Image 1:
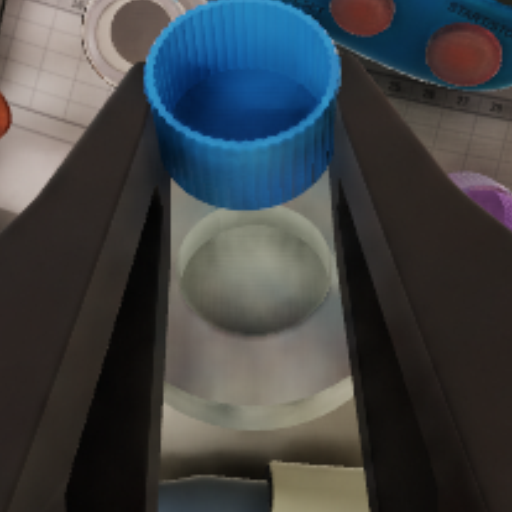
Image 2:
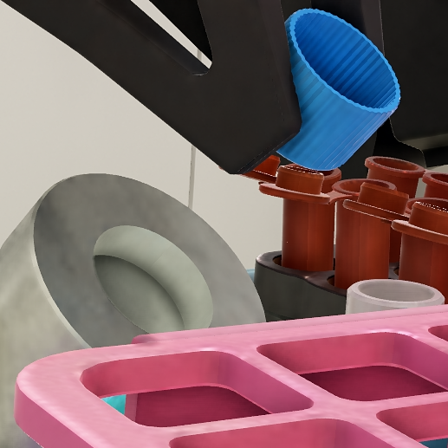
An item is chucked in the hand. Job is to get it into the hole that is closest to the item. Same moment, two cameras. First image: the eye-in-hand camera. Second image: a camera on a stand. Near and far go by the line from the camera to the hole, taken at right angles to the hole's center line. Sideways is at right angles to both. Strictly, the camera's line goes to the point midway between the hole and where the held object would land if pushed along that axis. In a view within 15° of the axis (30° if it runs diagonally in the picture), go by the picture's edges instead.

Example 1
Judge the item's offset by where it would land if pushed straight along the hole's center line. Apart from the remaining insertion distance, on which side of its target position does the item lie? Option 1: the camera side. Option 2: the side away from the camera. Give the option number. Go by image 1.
1
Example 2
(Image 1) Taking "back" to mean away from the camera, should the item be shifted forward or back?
back
